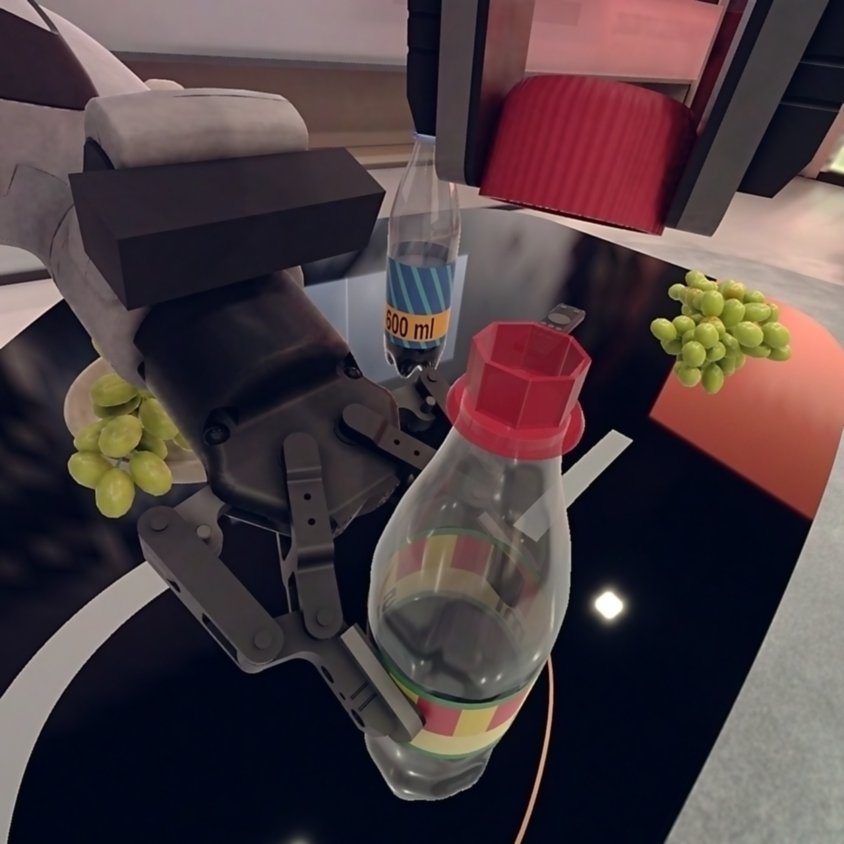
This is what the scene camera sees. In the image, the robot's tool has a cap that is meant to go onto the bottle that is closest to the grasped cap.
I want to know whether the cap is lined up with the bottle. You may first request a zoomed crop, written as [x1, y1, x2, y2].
[260, 0, 750, 490]
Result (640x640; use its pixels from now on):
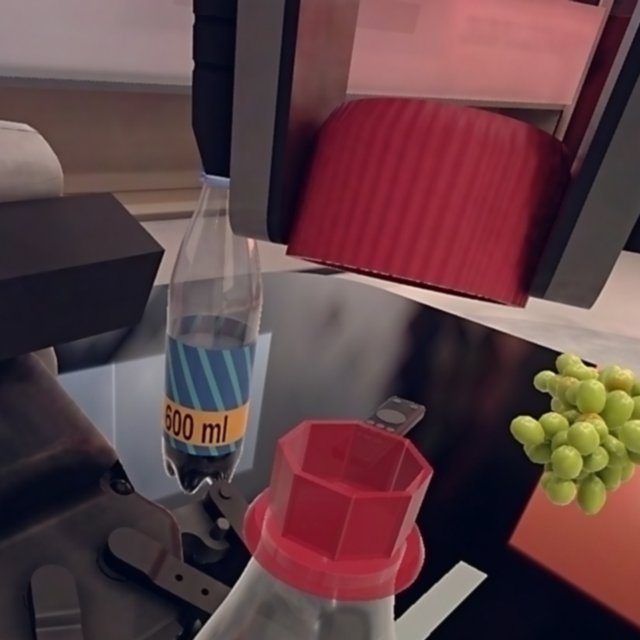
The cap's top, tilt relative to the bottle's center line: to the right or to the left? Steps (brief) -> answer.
Bottom at (401, 281)
10 mm back along its center line: (428, 193)
If it were straight, that would be at (424, 193)
The difference has a component of 3.4 px to the right
At about 8.57 px/mm, that's 3.4 / 8.57 = 0.4 mm
Its top leans asin(0.4 / 10) = 2° that way, so its bottom points to the left
=> Right
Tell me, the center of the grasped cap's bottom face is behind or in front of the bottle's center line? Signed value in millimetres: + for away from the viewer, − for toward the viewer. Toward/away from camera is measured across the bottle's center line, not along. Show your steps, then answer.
Bottom at (401, 281), bottle at (354, 454)
Gap along the axis ≈ 28.2 mm
Pushed straight on, it lands at (351, 469)
Its miss has a component of 14.9 px toward the viewer
Scale that way ≈ 3.17 px/mm
Offset = 14.9 / 3.17 = 4.7 mm
=> -4.7
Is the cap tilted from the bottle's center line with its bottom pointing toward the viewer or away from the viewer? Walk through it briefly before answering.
If it were straight, the cap would be seen about 75° from end-on
It's seen about 92° from end-on
Its top leans 92 - 75 = 17° away from the viewer, so its bottom points toward the viewer
=> Toward
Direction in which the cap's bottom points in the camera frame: [-0.20, 0.89, 0.41]
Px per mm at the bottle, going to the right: 6.3
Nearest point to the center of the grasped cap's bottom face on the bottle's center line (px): (402, 271)
